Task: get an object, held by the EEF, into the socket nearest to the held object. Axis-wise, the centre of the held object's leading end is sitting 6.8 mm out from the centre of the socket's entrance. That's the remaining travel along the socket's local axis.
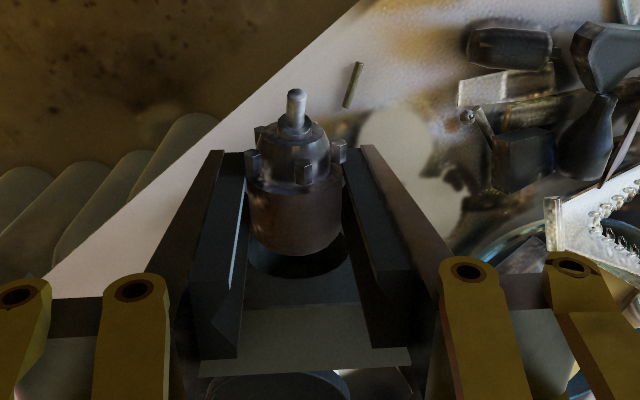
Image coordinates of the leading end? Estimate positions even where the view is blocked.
[296, 230]
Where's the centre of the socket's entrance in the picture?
[298, 247]
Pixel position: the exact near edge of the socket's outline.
[300, 279]
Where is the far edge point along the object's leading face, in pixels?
[295, 206]
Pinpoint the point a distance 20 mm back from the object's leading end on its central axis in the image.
[294, 177]
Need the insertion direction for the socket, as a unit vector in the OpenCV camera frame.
[0.02, 0.89, 0.46]
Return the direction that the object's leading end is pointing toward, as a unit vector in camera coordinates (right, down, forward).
[0.01, 0.83, 0.55]
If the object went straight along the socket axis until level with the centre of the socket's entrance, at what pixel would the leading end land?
[297, 247]
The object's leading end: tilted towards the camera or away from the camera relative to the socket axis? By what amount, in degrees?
6.3 degrees away
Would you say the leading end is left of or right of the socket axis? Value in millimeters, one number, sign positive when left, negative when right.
+0.3
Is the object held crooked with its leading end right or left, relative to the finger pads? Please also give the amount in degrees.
0.7 degrees right
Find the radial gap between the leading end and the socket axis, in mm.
0.3
